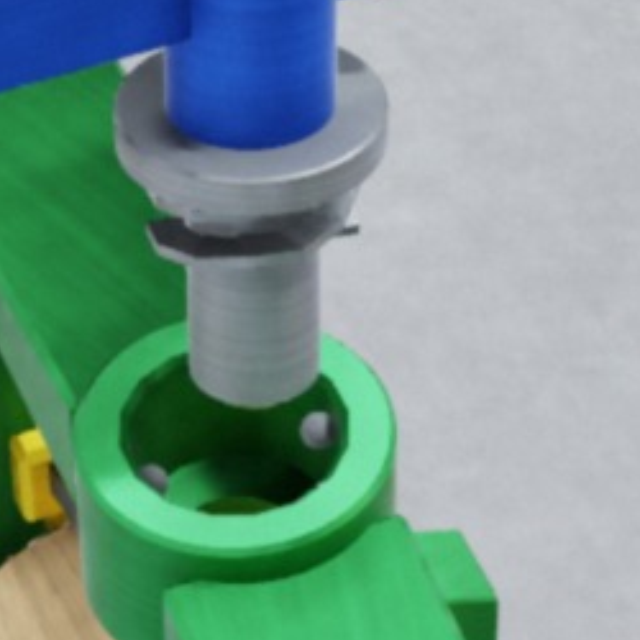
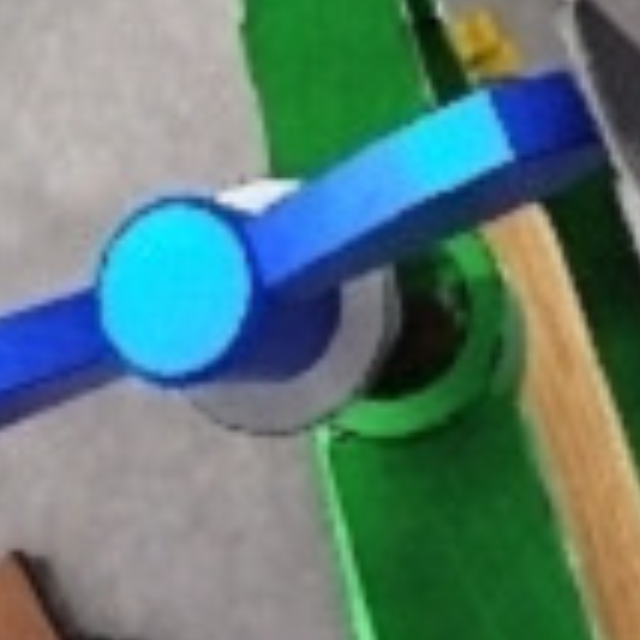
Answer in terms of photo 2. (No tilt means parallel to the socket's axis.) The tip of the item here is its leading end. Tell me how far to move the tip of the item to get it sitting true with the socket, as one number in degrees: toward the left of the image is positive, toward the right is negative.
2°
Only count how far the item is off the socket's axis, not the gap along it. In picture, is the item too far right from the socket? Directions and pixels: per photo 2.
No
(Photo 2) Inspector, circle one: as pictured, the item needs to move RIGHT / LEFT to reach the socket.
Right
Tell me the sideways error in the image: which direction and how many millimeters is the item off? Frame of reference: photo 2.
Left, 2.2 mm
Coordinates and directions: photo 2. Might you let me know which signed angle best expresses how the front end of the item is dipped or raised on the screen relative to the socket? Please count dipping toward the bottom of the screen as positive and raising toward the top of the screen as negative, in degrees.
-10°
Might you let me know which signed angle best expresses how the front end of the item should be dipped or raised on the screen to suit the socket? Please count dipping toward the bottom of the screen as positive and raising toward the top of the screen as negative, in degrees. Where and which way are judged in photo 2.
+10°
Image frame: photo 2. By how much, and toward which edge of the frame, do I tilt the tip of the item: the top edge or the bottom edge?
10° toward the bottom edge
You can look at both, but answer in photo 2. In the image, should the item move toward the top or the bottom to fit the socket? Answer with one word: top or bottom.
top
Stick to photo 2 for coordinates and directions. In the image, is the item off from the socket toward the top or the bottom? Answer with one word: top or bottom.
bottom
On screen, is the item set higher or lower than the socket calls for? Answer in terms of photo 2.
lower
